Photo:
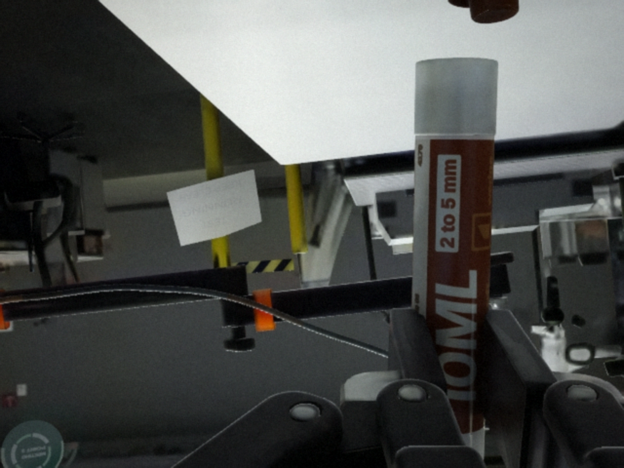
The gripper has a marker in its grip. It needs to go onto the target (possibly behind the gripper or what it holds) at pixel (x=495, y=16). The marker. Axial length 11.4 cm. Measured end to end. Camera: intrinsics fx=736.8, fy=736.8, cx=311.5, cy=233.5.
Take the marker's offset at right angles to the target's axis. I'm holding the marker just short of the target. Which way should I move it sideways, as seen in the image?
Right.
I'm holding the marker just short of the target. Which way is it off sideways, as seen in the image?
Left.
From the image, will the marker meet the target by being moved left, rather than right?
No
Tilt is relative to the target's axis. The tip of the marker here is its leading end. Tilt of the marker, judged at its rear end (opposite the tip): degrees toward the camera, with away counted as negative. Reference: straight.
-8°
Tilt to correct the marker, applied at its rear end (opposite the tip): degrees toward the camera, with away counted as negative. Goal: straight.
8°
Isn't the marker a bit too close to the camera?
No
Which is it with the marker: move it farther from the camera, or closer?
Move it closer to the camera, 3.4 mm.
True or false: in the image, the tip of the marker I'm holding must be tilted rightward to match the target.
False
